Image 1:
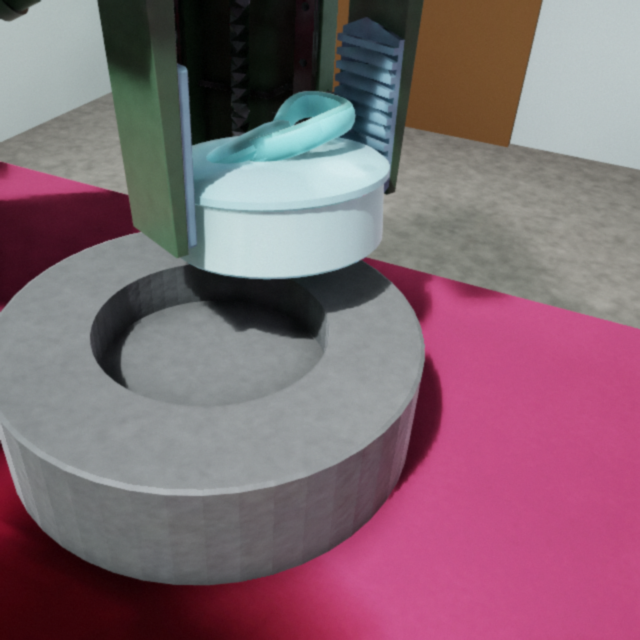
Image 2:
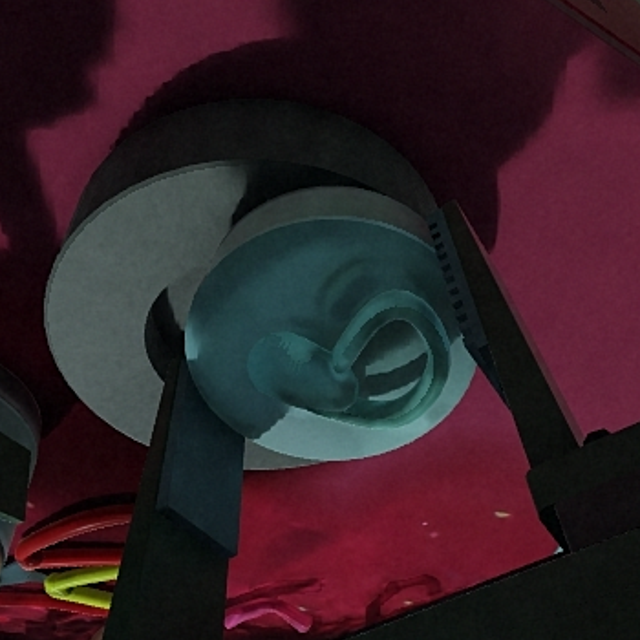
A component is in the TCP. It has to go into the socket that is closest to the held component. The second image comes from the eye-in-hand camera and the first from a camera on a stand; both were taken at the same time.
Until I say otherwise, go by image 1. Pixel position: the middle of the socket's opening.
(212, 324)
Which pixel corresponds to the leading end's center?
(277, 236)
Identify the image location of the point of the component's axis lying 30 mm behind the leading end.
(272, 137)
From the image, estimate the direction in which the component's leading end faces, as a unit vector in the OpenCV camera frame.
[0.01, 0.88, 0.47]
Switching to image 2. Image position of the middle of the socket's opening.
(261, 345)
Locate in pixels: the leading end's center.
(332, 302)
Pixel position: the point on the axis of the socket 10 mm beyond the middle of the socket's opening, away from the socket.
(260, 370)
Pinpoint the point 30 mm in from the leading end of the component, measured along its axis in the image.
(332, 375)
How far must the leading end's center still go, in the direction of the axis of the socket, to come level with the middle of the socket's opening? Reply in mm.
13 mm
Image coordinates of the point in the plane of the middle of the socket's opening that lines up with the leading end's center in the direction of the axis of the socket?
(330, 271)
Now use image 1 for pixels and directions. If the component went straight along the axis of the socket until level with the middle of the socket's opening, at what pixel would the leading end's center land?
(276, 272)
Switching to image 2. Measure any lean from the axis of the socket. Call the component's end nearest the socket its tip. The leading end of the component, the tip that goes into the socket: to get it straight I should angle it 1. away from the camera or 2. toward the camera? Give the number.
2
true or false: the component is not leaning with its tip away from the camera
false
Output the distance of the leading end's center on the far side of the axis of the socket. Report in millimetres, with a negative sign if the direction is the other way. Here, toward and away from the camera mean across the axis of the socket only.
-27
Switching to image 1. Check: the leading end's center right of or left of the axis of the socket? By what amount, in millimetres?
Right, 19 mm
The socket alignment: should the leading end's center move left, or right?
Left
